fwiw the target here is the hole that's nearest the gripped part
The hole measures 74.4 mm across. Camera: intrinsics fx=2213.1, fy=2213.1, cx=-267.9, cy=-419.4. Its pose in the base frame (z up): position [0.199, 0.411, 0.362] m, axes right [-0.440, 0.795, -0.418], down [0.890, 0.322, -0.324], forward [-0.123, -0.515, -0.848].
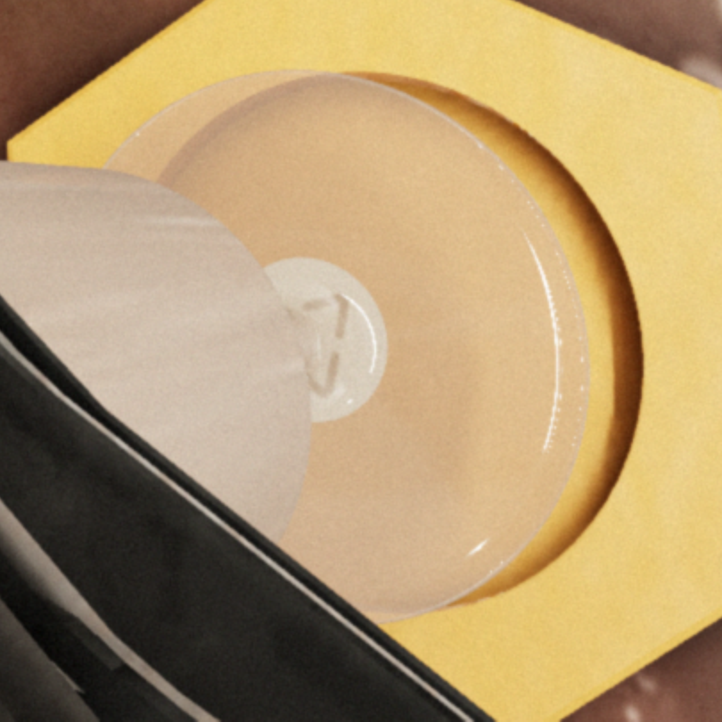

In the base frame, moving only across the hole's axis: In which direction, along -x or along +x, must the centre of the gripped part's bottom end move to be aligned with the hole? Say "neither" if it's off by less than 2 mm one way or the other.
-x
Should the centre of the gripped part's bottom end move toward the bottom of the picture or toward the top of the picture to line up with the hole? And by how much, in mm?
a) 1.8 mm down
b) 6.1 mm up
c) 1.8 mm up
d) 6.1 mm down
c
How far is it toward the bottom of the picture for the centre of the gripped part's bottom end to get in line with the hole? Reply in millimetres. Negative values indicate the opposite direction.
-1.8
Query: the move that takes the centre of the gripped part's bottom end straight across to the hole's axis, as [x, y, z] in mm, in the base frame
[-2.9, 1.5, 0.0]
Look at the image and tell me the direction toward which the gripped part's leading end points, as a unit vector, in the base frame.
[-0.08, -0.03, -1.00]
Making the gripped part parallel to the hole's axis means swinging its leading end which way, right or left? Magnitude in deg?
0.6° left
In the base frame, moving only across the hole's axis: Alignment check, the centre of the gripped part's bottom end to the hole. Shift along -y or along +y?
+y
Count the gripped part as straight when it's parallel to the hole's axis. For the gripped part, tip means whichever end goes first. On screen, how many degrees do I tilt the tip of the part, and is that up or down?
4.6°, down
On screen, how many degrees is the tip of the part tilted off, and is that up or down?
4.6°, up
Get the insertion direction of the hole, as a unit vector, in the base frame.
[0.00, 0.00, -1.00]
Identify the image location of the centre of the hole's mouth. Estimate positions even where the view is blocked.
(367, 331)
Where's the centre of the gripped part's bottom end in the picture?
(310, 338)
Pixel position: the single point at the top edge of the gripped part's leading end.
(282, 70)
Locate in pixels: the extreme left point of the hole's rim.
(116, 335)
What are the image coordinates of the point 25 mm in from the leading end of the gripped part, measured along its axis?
(270, 348)
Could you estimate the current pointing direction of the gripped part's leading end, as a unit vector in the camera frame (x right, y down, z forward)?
[0.43, 0.25, 0.87]
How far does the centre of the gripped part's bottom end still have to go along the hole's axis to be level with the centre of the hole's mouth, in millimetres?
Unclear when looking along the axis: about 15 to 51 mm. A side view would help.
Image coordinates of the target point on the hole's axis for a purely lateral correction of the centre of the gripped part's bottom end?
(329, 324)
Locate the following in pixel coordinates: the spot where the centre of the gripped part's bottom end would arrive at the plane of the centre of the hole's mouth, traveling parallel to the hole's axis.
(349, 344)
